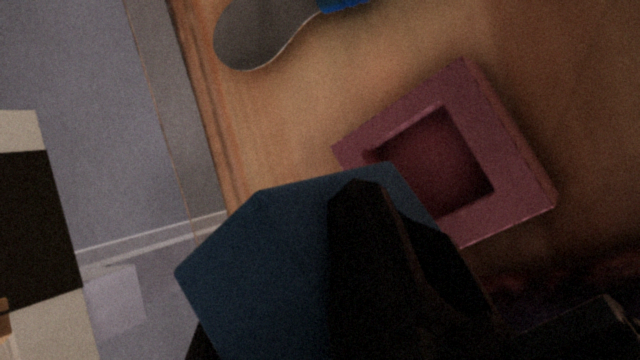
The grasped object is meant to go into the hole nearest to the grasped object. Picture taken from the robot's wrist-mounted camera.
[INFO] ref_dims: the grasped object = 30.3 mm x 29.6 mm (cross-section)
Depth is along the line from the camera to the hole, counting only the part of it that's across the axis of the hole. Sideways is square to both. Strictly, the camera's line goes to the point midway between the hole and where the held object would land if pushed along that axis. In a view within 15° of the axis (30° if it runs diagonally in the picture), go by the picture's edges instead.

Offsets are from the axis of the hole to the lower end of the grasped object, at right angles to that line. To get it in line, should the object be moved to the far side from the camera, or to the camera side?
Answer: To the camera side, 11 mm.

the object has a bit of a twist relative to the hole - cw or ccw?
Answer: ccw

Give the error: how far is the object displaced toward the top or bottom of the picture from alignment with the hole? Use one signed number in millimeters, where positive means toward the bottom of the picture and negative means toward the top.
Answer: +10 mm
